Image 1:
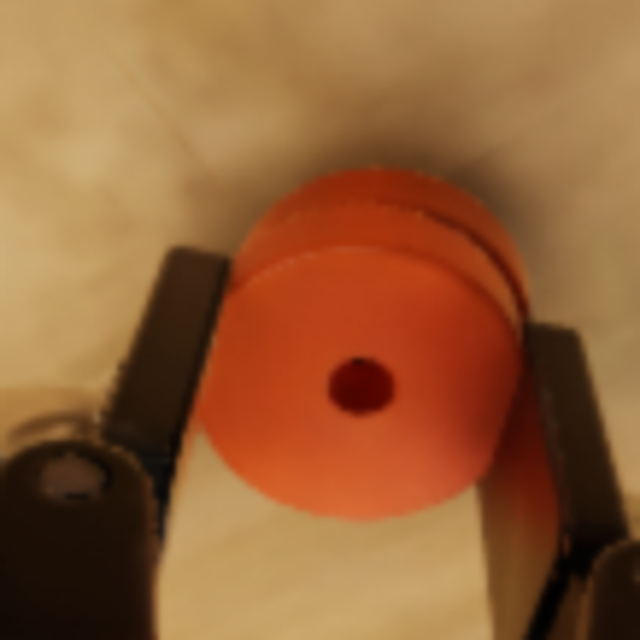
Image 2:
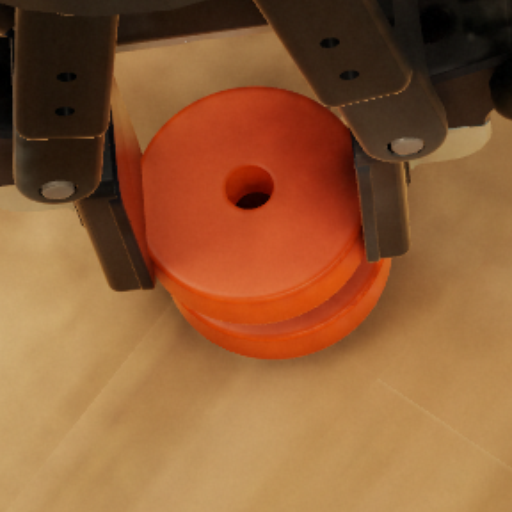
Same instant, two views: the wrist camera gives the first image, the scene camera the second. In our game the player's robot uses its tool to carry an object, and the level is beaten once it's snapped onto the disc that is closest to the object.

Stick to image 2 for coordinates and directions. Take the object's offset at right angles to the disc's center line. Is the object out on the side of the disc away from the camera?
Yes
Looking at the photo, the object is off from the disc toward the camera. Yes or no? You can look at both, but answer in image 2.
No
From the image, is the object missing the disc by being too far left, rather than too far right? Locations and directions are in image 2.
Yes
